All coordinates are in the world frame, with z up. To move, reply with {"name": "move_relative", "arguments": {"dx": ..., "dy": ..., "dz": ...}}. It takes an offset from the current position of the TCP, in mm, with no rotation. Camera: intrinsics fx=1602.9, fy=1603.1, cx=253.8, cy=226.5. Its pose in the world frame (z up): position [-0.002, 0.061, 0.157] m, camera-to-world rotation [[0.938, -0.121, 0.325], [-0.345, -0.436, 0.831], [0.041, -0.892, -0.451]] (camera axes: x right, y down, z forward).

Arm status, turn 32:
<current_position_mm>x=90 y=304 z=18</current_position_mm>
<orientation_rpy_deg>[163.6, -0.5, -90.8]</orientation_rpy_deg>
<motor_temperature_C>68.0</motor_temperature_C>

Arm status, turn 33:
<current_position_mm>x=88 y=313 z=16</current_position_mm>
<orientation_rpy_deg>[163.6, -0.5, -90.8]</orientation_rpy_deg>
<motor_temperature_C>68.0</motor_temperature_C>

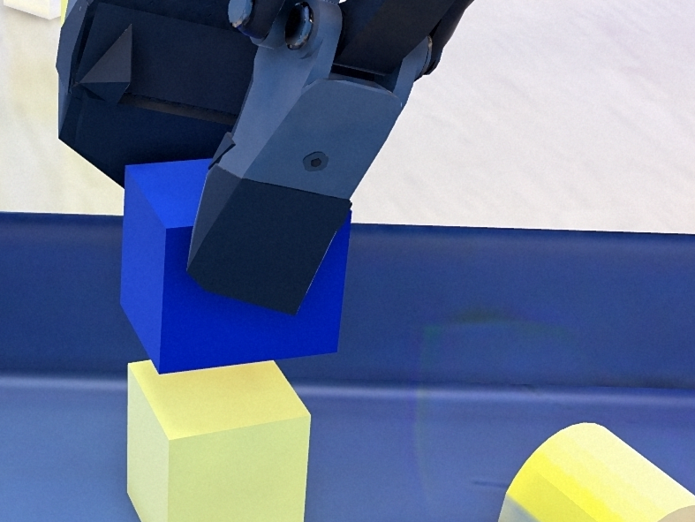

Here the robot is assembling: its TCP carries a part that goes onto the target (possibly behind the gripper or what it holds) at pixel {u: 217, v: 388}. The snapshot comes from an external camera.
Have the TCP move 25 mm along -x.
{"name": "move_relative", "arguments": {"dx": -25, "dy": 0, "dz": 0}}
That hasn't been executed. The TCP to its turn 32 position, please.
{"name": "move_relative", "arguments": {"dx": 2, "dy": -9, "dz": 2}}
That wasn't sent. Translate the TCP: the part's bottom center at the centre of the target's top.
{"name": "move_relative", "arguments": {"dx": -3, "dy": -5, "dz": -10}}
